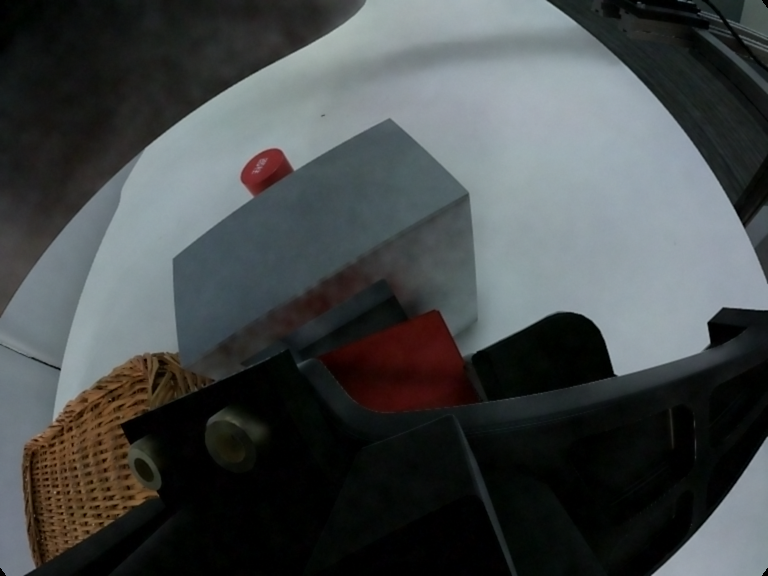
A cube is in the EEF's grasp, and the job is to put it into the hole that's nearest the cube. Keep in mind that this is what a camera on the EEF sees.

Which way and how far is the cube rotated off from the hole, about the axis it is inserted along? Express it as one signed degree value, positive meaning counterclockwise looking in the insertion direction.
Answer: -7.4°
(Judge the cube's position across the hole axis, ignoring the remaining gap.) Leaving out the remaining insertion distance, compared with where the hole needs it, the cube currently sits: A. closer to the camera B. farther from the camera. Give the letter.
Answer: B
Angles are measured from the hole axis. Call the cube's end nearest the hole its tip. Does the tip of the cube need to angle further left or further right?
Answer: Further left
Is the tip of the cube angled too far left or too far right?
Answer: Too far right
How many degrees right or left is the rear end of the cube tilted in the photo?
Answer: 5.3° left.
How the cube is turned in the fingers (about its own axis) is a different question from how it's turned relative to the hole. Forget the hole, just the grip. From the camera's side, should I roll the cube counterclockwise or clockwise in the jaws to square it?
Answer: counterclockwise
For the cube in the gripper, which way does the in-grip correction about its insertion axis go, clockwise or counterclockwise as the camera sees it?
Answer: counterclockwise
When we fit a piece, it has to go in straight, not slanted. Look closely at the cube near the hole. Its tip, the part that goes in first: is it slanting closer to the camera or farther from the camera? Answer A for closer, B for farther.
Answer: A
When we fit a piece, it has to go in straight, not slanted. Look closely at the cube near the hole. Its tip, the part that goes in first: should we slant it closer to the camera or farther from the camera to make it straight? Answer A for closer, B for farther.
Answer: B
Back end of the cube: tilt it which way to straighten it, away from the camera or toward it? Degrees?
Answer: Toward the camera, 1.9°
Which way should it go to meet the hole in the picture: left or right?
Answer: Left
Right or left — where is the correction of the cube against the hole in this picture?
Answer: Left
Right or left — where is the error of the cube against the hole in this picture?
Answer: Right
